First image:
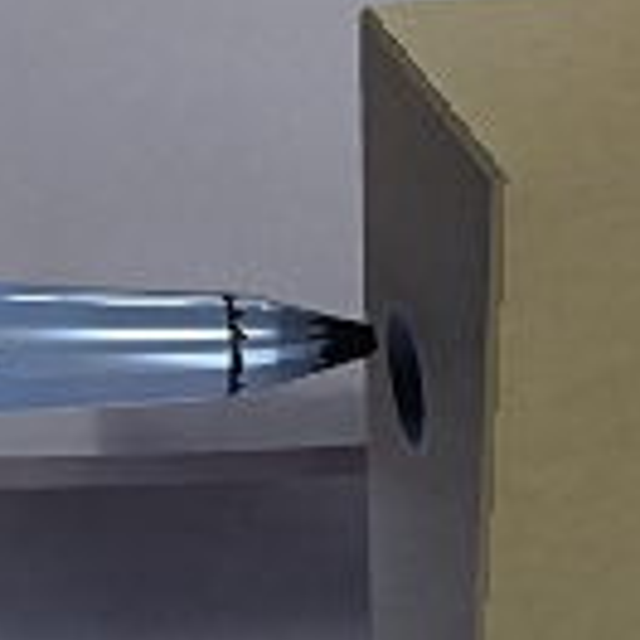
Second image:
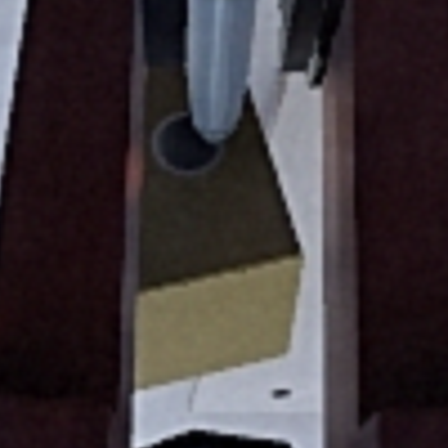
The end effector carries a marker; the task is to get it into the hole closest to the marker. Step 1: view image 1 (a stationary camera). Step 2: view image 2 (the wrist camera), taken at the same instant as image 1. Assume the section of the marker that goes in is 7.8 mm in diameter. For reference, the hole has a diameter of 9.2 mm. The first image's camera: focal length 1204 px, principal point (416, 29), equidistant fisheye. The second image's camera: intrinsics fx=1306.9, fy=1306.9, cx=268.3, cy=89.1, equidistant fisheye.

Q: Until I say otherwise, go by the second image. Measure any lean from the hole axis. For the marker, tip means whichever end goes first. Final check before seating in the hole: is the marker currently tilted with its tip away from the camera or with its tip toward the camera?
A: It is tilted with its tip 7° away from the camera.
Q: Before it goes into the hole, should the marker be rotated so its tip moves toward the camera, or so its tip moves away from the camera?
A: It should be rotated so its tip moves toward the camera.
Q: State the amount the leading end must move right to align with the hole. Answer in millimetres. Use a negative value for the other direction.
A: -3.8
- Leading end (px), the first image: (372, 339)
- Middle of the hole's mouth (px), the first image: (404, 378)
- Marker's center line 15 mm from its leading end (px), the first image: (152, 347)
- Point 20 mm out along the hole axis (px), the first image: (102, 417)
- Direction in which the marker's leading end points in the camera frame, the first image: [0.95, 0.03, 0.31]
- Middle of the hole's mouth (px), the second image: (188, 143)
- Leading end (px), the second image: (214, 139)
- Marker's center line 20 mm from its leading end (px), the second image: (217, 80)
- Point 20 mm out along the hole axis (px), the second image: (187, 69)
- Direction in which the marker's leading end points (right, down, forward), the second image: [-0.06, 0.43, 0.90]
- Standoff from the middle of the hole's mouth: 1.3 mm
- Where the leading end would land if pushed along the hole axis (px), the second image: (213, 143)
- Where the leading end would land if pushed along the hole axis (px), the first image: (390, 336)
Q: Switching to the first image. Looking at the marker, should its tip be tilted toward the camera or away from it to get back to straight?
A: toward
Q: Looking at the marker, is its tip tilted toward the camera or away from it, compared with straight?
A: away
